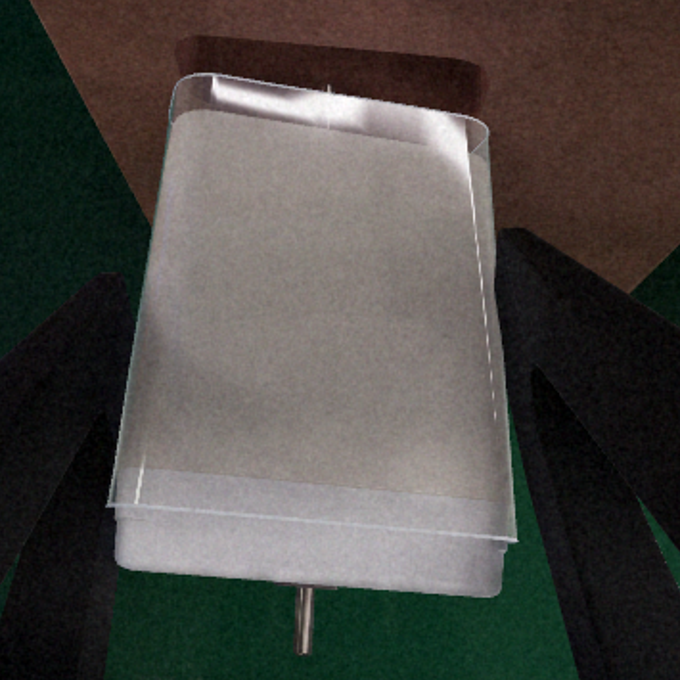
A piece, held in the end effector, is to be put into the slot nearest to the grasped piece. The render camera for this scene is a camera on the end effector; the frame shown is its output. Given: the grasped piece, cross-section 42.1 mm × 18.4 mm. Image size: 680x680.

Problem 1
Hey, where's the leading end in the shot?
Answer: [328, 86]
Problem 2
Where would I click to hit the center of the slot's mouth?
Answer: [328, 84]
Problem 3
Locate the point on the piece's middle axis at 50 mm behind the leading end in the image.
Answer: [309, 494]
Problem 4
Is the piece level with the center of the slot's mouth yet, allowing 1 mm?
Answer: yes
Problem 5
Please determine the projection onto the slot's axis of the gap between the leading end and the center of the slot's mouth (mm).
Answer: 0.5 mm
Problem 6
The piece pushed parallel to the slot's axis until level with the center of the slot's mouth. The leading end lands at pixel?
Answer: [329, 83]
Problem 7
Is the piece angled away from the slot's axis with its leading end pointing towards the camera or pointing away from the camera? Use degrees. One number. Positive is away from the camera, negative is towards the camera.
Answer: 0
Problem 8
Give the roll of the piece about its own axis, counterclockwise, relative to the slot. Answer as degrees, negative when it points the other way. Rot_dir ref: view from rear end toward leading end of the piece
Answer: -15
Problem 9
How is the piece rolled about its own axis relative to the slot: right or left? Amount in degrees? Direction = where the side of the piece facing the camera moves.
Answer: right, 15 deg
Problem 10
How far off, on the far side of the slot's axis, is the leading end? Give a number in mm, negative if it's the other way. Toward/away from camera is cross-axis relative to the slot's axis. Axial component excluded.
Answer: -0.1
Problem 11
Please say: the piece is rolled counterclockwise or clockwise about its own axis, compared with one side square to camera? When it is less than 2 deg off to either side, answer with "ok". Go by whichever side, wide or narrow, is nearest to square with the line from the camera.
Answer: clockwise
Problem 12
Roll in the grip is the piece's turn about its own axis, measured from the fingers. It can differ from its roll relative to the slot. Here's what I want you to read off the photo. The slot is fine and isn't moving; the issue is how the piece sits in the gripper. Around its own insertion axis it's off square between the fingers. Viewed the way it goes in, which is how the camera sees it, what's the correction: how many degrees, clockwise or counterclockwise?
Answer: 15 degrees counterclockwise
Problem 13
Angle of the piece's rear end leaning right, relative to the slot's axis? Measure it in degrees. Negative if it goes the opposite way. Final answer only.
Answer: +4
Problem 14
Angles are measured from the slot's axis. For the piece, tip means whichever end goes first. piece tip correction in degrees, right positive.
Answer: 4
